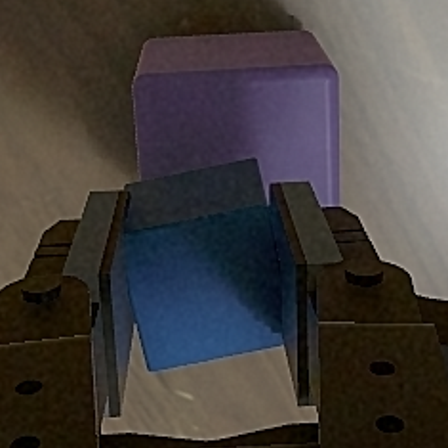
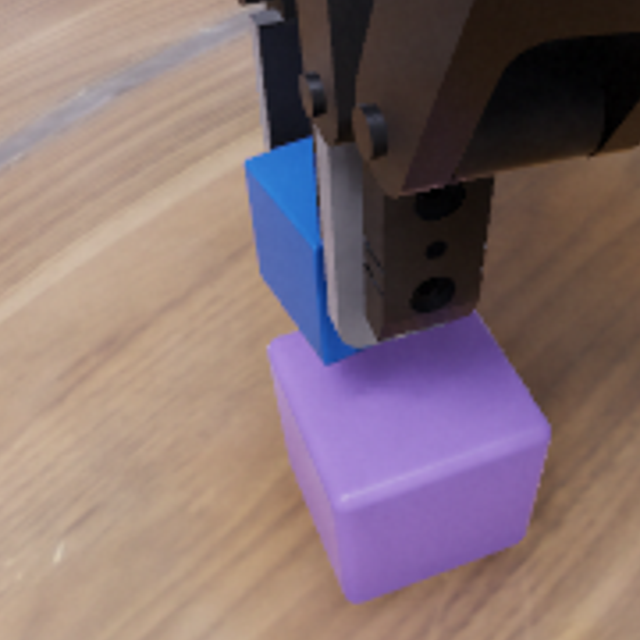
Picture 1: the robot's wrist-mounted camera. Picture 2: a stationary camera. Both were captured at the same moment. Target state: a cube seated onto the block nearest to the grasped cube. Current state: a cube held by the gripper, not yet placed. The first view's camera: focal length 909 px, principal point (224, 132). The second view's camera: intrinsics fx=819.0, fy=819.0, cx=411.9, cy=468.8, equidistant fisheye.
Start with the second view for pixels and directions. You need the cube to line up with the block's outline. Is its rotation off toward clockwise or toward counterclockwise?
It's off toward counterclockwise.
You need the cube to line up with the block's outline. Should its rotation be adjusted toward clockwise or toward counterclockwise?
It should be adjusted toward clockwise.
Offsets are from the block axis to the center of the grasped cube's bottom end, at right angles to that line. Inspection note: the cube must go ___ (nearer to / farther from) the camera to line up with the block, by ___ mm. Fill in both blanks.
Nearer to, 5.5 mm
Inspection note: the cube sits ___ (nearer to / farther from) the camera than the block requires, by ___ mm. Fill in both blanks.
Farther from, 5.5 mm
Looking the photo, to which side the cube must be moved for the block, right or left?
Right
